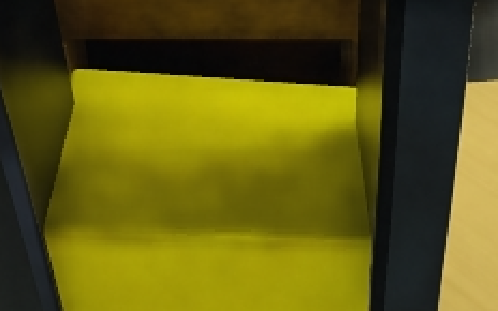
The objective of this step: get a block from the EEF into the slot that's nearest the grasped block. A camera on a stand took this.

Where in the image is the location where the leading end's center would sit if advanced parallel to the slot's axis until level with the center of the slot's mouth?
(221, 99)

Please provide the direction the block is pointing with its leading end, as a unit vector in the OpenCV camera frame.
[-0.13, -0.66, 0.74]

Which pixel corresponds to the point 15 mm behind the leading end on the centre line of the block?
(218, 204)

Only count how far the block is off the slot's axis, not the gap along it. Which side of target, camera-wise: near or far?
Far.

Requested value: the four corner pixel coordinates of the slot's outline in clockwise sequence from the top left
(60, 39), (357, 39), (353, 140), (77, 145)

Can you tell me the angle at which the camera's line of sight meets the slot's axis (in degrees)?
28

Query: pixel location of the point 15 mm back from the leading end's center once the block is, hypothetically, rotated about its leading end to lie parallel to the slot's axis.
(222, 195)

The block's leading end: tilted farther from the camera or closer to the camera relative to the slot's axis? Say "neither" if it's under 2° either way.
Closer

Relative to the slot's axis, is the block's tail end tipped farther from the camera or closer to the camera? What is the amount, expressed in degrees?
4° farther

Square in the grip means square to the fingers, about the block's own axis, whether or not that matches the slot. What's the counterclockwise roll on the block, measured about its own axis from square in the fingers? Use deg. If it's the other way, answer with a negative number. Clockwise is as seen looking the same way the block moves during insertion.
-6

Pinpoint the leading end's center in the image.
(221, 121)

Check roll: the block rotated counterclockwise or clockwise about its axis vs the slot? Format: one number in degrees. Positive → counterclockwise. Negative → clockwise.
-4

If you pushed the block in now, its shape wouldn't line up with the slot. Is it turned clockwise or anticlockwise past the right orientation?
It's turned clockwise past it.

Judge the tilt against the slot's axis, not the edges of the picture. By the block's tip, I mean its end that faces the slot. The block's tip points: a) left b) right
b

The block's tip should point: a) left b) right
a

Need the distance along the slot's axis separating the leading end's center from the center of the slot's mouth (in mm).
5.4
